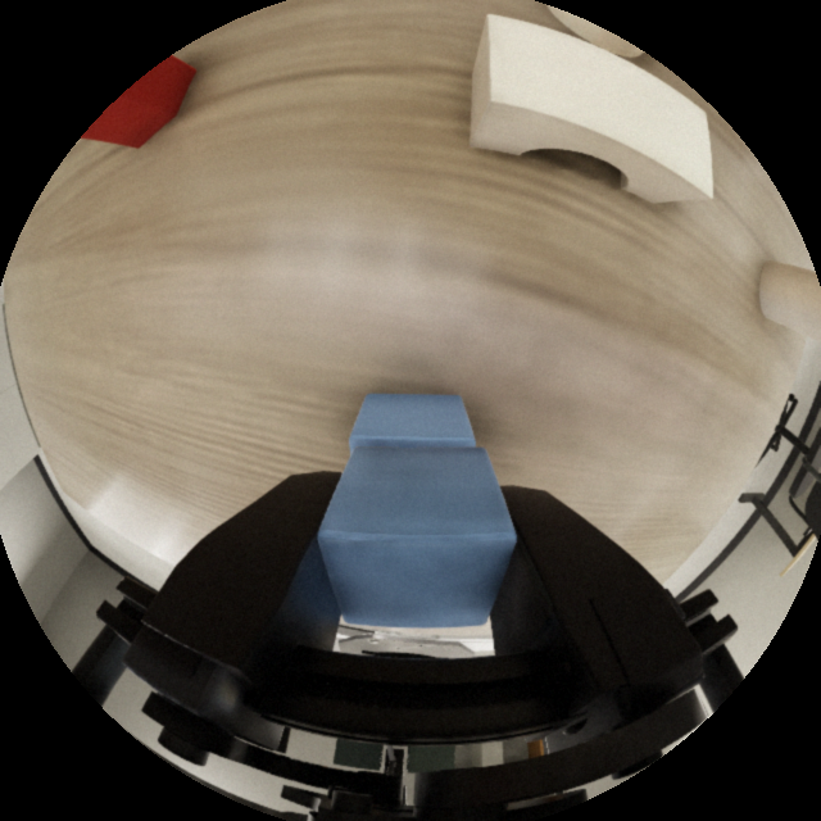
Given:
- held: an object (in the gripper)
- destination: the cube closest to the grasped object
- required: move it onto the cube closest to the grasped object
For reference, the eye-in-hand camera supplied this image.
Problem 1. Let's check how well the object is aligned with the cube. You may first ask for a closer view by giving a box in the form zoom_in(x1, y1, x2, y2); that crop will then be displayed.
zoom_in(230, 360, 550, 680)
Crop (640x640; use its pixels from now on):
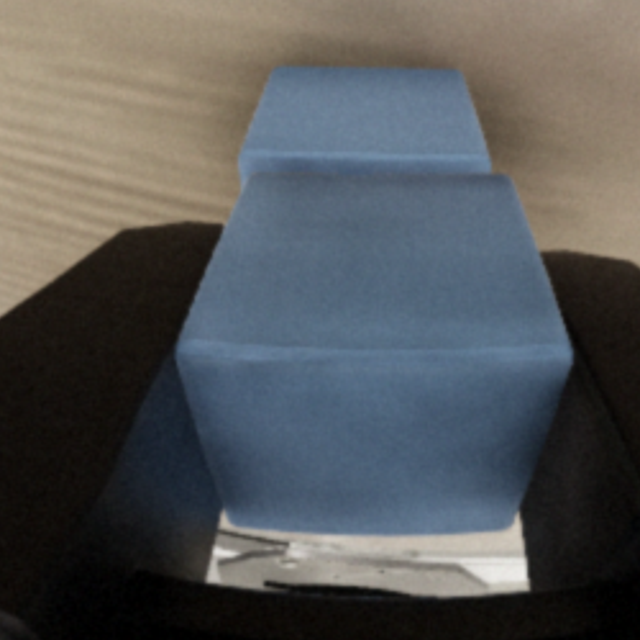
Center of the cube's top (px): (361, 256)
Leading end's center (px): (378, 275)
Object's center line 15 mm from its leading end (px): (377, 367)
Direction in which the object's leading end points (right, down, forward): [0.03, -0.38, 0.93]
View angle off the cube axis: 42.6°
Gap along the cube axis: 3.5 mm
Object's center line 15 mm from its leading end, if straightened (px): (375, 376)
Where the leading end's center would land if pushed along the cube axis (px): (378, 255)
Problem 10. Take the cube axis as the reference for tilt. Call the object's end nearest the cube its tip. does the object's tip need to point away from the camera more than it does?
no
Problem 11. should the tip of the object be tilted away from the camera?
no
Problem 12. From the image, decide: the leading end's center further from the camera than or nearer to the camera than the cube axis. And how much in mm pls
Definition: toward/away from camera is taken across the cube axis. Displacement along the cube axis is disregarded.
0.4 mm nearer
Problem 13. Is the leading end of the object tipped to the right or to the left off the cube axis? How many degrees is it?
0.5° left
